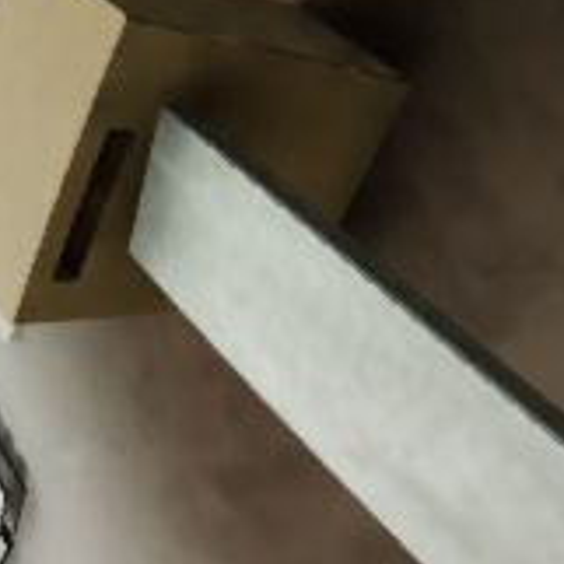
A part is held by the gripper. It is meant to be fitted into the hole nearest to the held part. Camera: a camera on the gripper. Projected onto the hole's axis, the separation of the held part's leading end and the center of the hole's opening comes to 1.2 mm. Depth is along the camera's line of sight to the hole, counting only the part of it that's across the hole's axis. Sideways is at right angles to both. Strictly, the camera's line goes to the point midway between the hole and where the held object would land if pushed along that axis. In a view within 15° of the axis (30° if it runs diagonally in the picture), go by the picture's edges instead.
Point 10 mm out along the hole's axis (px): [128, 248]
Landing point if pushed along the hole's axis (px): [149, 173]
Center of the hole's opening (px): [91, 208]
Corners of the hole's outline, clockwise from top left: [109, 127], [136, 130], [76, 281], [50, 282]

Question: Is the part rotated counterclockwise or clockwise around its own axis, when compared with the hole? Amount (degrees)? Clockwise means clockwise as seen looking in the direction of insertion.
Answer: 10° counterclockwise

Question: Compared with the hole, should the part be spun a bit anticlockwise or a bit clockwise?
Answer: clockwise
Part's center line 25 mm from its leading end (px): [253, 273]
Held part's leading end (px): [154, 178]
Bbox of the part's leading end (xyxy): [126, 99, 185, 252]

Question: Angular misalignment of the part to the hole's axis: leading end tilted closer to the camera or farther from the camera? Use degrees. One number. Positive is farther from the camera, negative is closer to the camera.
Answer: +5

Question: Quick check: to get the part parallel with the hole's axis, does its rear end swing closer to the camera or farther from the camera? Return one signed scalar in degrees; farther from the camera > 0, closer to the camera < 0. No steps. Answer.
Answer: +5

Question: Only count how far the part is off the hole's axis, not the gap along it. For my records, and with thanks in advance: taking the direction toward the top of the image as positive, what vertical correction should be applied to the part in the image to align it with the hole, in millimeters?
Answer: -9.3 mm

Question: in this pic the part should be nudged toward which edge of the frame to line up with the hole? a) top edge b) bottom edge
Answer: b

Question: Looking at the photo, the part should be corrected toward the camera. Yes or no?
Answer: Yes

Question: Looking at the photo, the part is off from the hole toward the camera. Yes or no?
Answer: No
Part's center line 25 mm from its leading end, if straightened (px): [260, 279]
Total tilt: 5°
